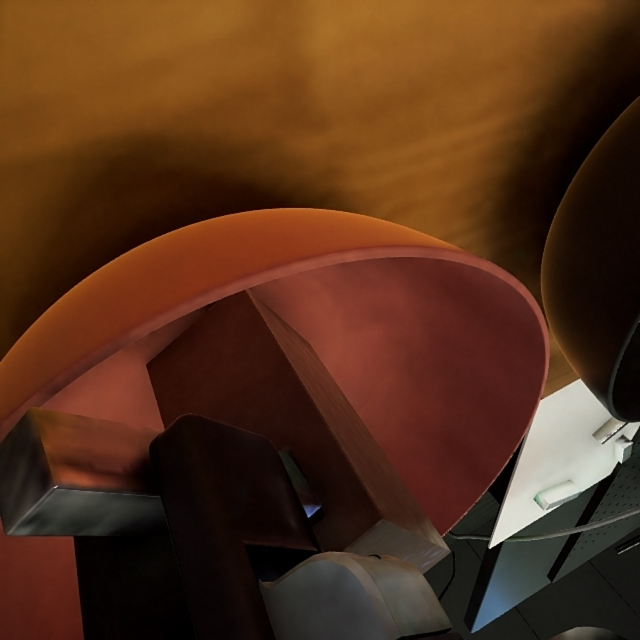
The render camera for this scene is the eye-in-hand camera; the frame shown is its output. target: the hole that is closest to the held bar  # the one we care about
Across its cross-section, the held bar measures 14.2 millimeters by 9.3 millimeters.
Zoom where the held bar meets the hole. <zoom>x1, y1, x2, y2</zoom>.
<zoom>20, 260, 400, 640</zoom>
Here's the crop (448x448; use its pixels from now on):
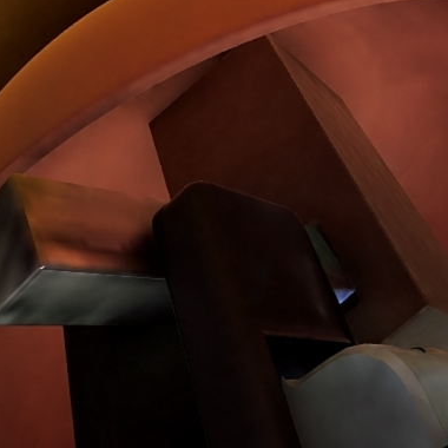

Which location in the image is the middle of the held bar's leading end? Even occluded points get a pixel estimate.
(319, 274)

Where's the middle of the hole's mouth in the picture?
(306, 281)

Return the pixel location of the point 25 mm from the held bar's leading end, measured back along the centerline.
(223, 266)

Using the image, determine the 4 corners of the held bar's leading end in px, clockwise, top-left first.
(316, 226), (358, 288), (322, 325), (283, 261)

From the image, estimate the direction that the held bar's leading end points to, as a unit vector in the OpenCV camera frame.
[0.50, 0.33, 0.80]

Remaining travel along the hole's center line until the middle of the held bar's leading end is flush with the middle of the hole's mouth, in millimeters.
3.6 mm

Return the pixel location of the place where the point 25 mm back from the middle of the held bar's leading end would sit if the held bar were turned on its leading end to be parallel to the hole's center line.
(228, 235)

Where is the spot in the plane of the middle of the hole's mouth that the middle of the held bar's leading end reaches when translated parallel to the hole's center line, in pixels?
(329, 279)

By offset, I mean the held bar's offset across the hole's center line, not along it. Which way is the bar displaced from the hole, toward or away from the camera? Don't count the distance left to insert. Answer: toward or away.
toward

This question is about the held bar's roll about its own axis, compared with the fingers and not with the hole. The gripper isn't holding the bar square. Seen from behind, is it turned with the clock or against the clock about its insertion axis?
It's turned against the clock.

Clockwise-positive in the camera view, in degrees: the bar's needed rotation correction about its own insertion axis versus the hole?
4°

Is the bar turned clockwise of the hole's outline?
No.

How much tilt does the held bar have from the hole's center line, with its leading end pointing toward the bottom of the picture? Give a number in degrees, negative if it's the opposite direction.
-10

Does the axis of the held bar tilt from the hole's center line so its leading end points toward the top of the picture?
yes

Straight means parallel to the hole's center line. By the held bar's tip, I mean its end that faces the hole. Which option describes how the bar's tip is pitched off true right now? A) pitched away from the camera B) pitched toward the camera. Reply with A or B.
A

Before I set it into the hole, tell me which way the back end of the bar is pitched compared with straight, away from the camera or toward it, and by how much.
Toward the camera by 3°
